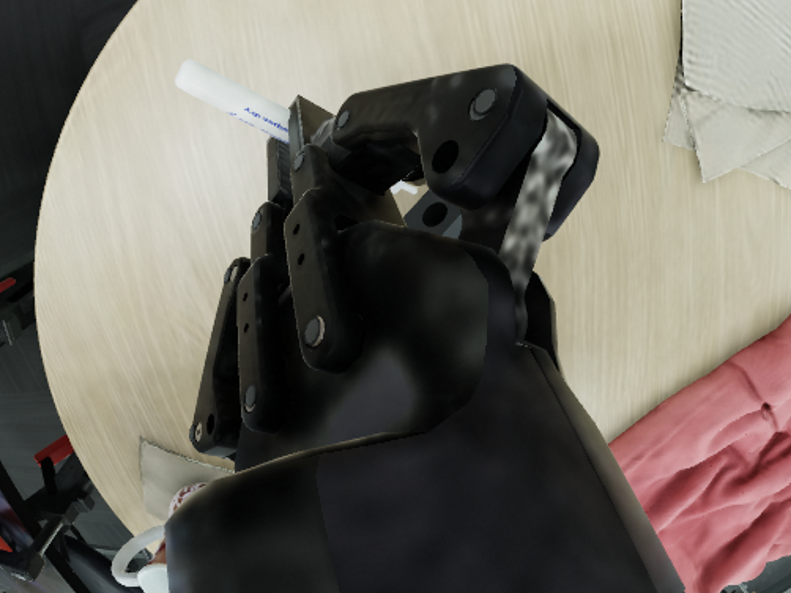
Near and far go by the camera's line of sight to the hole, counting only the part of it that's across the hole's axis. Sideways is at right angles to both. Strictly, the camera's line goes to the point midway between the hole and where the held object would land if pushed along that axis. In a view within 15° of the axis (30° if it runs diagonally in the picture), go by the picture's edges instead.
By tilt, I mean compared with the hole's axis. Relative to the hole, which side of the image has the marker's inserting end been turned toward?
Right
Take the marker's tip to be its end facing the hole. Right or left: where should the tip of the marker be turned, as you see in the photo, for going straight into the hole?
left
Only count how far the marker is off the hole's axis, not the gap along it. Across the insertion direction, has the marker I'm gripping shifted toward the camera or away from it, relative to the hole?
It has shifted toward the camera.
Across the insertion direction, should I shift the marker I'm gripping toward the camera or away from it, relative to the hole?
I should shift it away from the camera.
